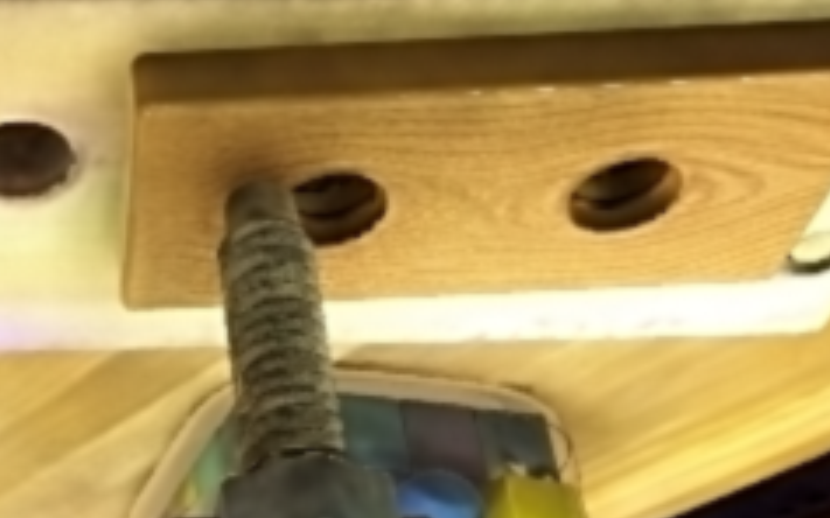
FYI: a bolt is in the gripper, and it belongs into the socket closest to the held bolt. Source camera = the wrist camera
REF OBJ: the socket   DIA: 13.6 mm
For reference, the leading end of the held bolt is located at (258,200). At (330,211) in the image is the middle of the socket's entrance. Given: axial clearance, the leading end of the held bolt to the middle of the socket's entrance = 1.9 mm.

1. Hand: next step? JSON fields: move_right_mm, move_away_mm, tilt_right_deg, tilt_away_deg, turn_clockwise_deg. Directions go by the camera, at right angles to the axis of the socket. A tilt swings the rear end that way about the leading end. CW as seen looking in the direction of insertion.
{"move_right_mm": 8.3, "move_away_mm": 7.4, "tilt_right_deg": 1, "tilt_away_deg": 0, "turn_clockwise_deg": 0}
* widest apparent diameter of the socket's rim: 112 px
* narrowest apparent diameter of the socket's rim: 67 px
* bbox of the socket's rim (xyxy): [275, 175, 386, 245]
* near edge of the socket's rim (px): (325,176)
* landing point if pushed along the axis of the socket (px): (256,188)
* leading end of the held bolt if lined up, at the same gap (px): (332,223)
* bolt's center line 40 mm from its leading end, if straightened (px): (301,485)
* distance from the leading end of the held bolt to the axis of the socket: 11.1 mm
